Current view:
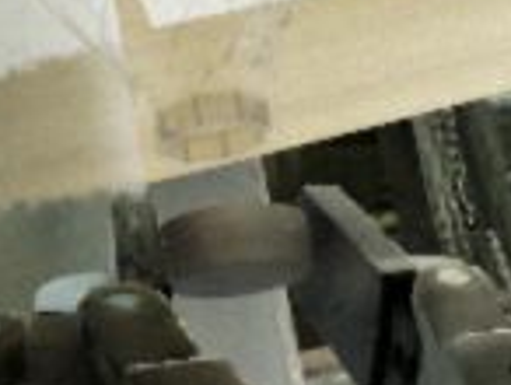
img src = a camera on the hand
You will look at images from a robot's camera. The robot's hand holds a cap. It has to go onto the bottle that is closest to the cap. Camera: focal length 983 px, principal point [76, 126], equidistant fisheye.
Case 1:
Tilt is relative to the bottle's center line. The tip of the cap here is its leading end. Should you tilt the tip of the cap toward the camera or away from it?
toward
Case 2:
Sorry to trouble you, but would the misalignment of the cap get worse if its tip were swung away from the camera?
Yes
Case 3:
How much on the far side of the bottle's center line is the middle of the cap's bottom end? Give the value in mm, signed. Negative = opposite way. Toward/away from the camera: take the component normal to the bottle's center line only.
-0.4
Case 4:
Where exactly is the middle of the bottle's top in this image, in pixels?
[214, 143]
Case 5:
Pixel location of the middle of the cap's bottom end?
[229, 227]
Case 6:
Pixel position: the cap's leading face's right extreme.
[306, 216]
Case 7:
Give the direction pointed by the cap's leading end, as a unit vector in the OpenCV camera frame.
[-0.07, -0.92, 0.40]
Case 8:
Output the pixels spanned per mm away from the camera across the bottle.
1.9
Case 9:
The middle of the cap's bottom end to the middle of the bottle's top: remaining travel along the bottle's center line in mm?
15.5 mm
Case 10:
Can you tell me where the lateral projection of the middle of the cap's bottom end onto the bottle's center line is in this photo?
[230, 227]
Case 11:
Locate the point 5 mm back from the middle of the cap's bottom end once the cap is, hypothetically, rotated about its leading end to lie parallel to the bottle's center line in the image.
[235, 255]
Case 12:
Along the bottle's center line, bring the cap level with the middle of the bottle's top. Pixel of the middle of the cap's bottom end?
[213, 143]
